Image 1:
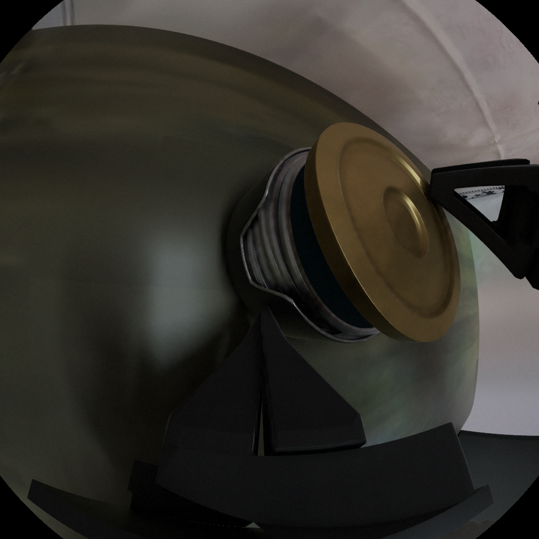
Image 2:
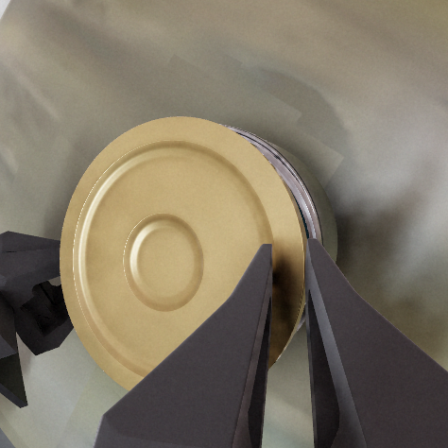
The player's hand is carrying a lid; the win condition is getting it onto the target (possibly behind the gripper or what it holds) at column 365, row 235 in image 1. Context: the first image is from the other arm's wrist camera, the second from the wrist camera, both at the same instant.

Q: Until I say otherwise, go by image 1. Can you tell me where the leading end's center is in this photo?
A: (398, 225)

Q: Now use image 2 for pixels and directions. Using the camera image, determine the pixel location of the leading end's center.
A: (169, 262)

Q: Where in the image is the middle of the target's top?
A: (198, 254)

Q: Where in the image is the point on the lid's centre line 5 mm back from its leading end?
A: (161, 262)

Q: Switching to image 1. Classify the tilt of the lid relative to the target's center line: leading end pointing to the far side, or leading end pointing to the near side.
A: Far side

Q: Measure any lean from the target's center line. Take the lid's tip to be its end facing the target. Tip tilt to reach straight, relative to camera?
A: 3° toward the camera.

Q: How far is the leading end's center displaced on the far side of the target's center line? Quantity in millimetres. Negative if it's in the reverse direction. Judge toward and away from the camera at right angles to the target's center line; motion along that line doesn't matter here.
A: -1.1

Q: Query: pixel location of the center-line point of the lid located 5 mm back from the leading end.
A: (406, 221)

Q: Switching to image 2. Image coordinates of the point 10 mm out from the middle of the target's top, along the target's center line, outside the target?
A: (187, 257)

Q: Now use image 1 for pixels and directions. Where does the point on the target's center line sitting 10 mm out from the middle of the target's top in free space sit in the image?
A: (379, 230)

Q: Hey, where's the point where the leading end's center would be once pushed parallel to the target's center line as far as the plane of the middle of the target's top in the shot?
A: (364, 236)

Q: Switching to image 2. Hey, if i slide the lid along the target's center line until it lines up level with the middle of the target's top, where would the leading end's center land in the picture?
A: (196, 255)

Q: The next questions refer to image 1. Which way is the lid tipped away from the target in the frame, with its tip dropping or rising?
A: dropping

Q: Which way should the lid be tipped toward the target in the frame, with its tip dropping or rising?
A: rising
